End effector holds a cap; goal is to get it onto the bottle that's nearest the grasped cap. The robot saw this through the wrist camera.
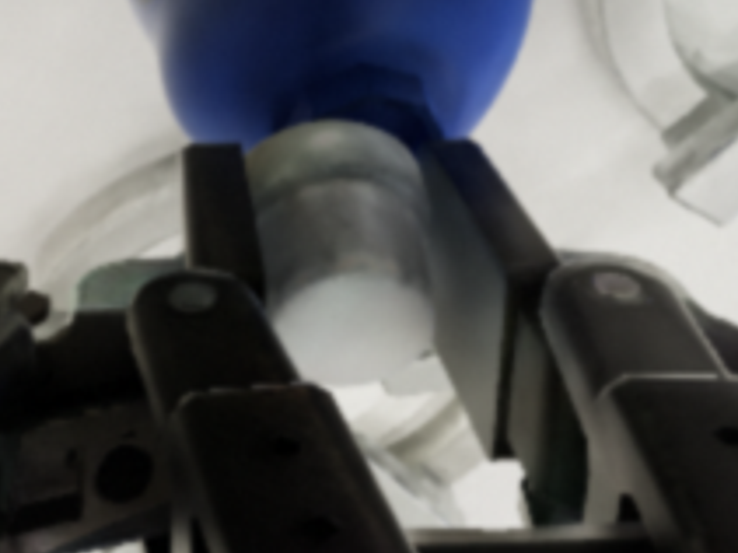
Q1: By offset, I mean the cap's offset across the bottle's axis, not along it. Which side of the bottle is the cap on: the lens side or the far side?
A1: the far side
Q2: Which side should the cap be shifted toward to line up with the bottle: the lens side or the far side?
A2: the lens side
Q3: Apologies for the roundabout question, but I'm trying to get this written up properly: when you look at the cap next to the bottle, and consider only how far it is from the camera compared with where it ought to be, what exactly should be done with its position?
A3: Move it closer to the camera
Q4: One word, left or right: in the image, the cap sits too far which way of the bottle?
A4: left
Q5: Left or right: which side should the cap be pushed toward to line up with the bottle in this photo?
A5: right
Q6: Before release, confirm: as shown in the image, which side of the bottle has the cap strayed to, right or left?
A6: Left
